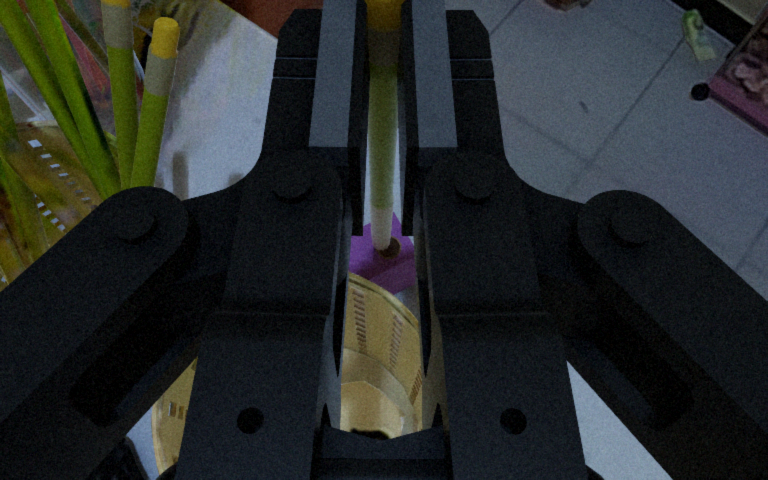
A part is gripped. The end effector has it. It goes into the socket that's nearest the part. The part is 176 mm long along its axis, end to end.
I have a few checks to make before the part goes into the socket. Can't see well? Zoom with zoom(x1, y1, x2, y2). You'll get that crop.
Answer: zoom(340, 180, 440, 280)
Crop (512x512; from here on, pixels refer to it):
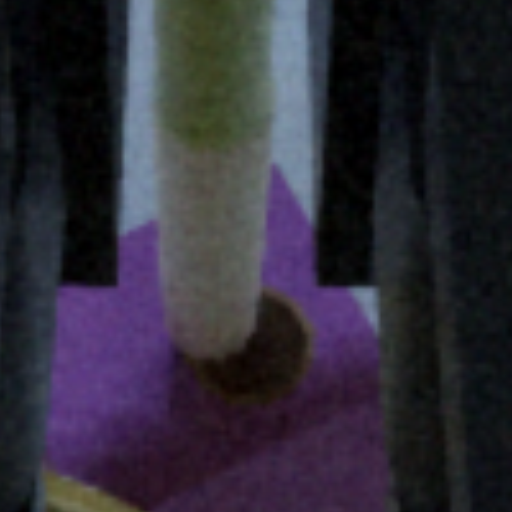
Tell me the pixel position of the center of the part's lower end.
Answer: x=210, y=319
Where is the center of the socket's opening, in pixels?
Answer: x=249, y=344
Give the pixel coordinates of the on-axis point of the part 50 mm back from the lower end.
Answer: x=212, y=150
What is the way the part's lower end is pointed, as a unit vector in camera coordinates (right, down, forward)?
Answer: [-0.01, 0.22, 0.98]
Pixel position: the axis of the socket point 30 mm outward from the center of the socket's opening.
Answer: x=256, y=190
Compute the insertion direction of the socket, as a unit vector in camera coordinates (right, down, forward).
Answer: [-0.01, 0.38, 0.92]
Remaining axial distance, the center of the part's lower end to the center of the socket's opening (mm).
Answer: 4.6 mm
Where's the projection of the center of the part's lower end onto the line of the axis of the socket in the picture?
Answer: x=250, y=322
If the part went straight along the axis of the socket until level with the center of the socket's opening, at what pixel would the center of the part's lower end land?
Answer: x=209, y=340
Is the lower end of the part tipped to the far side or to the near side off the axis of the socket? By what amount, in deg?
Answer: Far side, 10°
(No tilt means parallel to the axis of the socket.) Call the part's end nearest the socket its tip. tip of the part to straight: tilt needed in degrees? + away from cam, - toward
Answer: -10°
